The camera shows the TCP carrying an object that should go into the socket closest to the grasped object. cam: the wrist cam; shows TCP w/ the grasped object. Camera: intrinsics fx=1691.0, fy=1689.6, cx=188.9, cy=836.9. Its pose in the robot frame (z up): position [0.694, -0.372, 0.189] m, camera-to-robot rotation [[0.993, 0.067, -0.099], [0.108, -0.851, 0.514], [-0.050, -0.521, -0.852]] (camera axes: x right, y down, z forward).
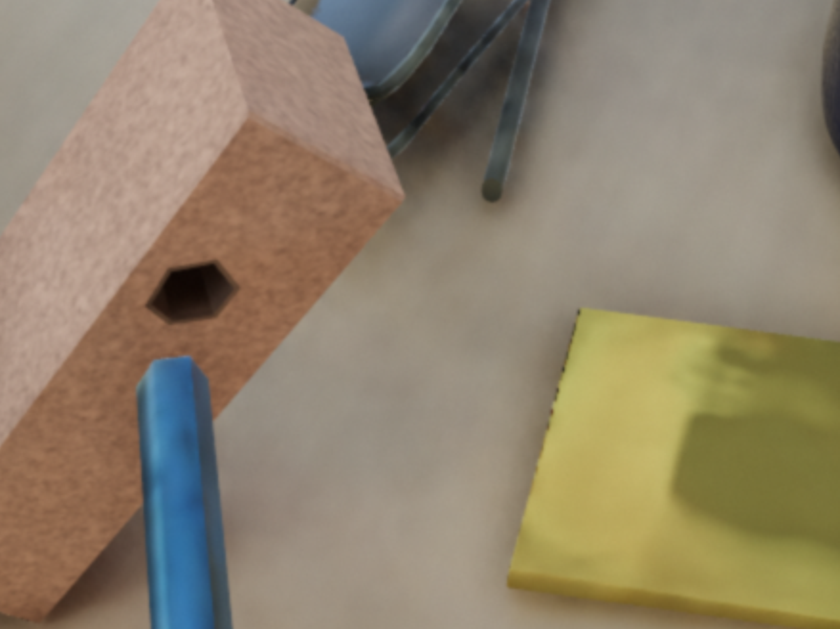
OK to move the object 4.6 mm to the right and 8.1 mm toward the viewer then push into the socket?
Not yet. That move goes the wrong way. Tilt the object's tail end 6° to the right and 4° away from the viewer, pivoting on its leading end. Shift the object 4.6 mm to the right and 8.1 mm away from the viewer. Then slide it straight in.
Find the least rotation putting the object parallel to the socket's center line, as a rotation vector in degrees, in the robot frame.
[3, 1, 7]
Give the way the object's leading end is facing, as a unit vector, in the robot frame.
[-0.17, 0.98, -0.05]
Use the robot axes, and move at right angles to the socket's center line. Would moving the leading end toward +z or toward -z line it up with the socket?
-z
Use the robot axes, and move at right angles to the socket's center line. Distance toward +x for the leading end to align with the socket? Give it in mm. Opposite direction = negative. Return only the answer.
5.4
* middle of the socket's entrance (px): (193, 292)
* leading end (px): (172, 376)
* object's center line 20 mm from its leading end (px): (182, 512)
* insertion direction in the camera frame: [-0.18, -0.83, 0.52]
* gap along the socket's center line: 20.7 mm
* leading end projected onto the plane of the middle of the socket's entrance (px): (140, 249)
